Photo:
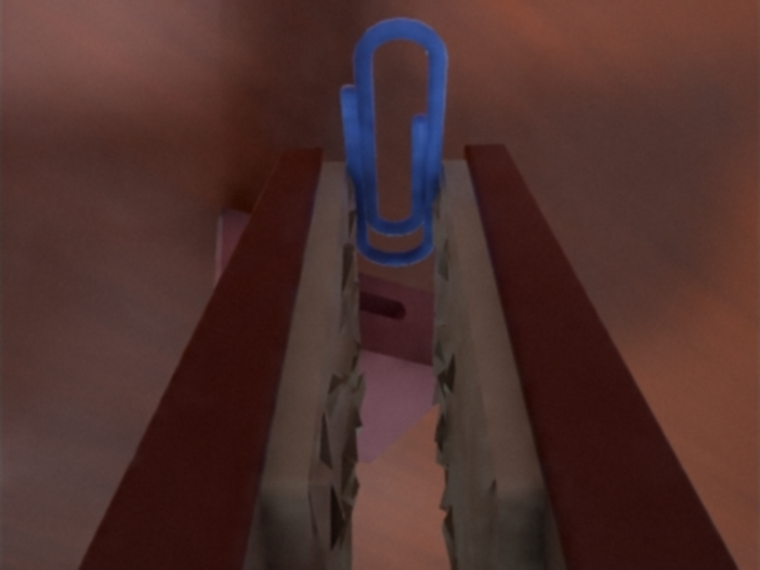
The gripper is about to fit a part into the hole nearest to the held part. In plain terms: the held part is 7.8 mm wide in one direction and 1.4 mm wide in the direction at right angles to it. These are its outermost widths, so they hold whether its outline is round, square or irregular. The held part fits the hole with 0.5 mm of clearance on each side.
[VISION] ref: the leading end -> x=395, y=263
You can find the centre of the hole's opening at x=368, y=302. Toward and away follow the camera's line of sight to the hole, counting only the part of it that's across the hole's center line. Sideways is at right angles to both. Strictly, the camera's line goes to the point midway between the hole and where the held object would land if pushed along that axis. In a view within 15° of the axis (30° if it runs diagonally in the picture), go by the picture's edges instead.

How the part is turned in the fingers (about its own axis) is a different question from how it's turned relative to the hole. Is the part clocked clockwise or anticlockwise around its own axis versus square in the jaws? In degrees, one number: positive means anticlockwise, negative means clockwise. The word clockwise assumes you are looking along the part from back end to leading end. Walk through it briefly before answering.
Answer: Across its leading end, its midline runs from x=365, y=263 to x=425, y=263
Square in the fingers, that would run from x=365, y=264 to x=425, y=262
So it's rolled about 1° clockwise
So: -1
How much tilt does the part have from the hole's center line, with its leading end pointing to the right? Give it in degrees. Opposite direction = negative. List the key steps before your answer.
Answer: Leading end at x=395, y=263
20 mm back along its center line: x=393, y=110
If it were straight, that would be at x=507, y=121
The difference has a component of 95.1 px to the left
At about 13.04 px/mm, that's 95.1 / 13.04 = 7.3 mm
Its back end leans asin(7.3 / 20) = 21° that way, so its leading end points to the right
So: 21
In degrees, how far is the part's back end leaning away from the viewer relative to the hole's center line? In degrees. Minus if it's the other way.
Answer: -16
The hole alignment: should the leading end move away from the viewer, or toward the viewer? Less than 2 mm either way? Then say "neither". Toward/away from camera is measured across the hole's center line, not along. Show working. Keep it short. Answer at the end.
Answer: Leading end at x=395, y=263, hole at x=368, y=302
Gap along the axis ≈ 7.0 mm
Pushed straight in, it lands at x=366, y=300
Its miss has a component of 0.1 px away from the viewer
Scale that way ≈ 7.3 px/mm
Offset = 0.1 / 7.3 = 0.0 mm
So: neither
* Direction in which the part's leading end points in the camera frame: [0.03, 0.56, 0.83]
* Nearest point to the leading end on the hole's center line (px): x=397, y=265
